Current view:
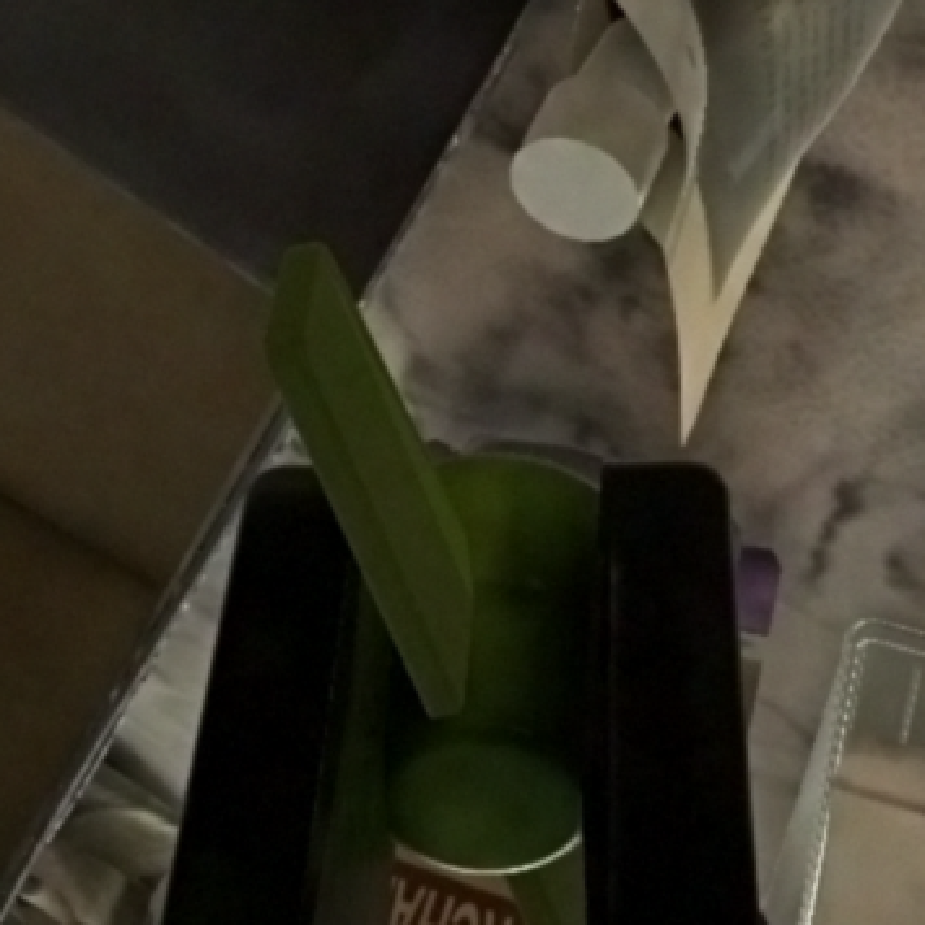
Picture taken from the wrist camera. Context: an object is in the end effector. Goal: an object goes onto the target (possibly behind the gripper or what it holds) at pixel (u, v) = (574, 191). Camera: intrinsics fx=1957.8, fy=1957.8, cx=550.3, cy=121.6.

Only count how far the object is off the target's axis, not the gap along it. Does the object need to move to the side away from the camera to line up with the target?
No
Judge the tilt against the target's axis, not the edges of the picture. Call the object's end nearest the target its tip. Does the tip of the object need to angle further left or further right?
Further right
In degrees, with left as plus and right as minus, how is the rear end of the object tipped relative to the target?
-14°
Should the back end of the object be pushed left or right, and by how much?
Left, 14°
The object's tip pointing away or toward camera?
away
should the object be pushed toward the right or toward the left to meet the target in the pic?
toward the left
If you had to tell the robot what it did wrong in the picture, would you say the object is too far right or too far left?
I'd say it's too far right.
